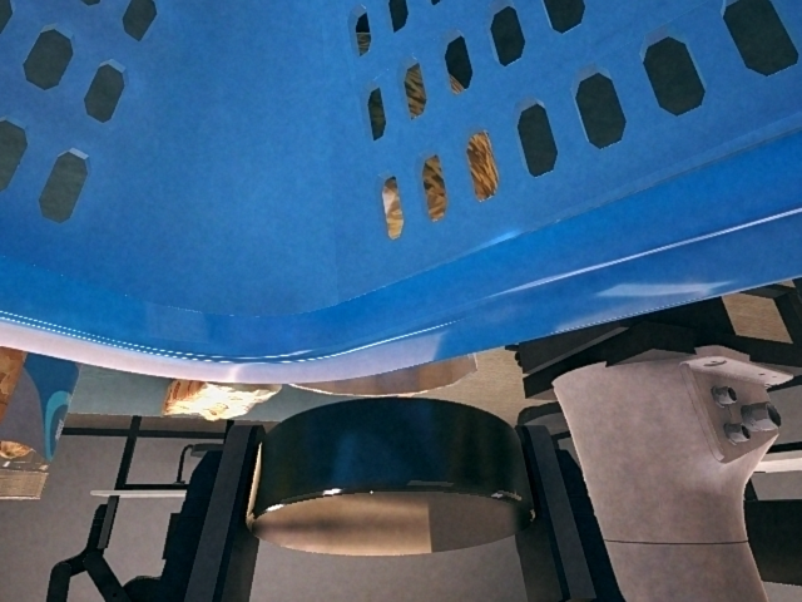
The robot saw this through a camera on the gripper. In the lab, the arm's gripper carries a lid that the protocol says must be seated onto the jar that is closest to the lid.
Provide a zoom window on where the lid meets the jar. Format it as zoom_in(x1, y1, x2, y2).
zoom_in(180, 182, 600, 602)
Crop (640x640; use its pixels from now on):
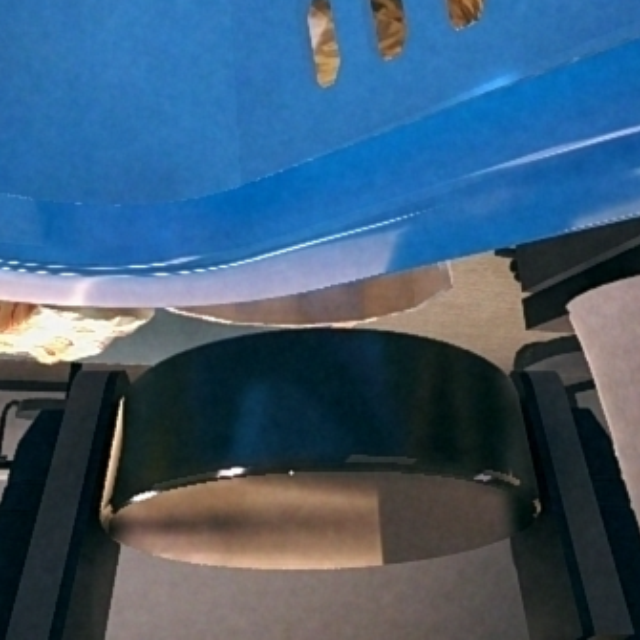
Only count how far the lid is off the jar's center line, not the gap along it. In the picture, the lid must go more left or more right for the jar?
More left
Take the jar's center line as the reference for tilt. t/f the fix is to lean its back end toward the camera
false
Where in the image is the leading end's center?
(321, 414)
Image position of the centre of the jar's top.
(294, 289)
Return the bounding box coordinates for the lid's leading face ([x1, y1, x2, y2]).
[122, 323, 516, 471]
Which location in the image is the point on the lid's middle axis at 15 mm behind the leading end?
(322, 512)
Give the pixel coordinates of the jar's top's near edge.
(291, 230)
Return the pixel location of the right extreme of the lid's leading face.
(511, 411)
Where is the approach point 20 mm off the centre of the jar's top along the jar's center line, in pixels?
(293, 404)
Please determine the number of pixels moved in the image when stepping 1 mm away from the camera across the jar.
1.6
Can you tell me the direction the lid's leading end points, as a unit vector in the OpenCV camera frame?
[-0.03, -0.77, 0.64]
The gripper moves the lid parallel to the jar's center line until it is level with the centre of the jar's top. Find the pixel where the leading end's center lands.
(320, 288)
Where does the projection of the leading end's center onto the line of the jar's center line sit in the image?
(293, 414)
